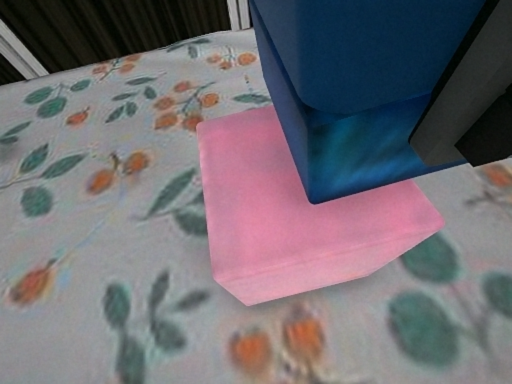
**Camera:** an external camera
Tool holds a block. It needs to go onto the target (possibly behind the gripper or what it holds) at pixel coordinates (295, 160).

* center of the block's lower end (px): (369, 104)
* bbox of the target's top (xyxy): [194, 86, 450, 283]
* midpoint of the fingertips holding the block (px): (382, 51)
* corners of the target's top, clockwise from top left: (194, 120), (344, 86), (450, 223), (212, 283)
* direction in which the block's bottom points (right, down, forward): [0.20, 0.46, 0.86]
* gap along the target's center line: 11.0 mm
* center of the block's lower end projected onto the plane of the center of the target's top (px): (359, 128)
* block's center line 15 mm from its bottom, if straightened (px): (386, 59)
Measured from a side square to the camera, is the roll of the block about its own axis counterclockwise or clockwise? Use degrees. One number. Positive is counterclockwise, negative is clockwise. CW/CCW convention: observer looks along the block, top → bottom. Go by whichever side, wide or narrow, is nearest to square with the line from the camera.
35
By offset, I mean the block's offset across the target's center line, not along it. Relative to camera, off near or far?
Far
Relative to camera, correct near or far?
Near
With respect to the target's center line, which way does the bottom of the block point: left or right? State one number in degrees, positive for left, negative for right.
-5
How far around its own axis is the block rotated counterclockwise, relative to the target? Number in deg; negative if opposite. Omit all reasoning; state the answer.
-1
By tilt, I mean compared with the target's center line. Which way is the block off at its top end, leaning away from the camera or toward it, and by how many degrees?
Toward the camera, 6°
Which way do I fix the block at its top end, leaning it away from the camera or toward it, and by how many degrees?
Away from the camera, 6°
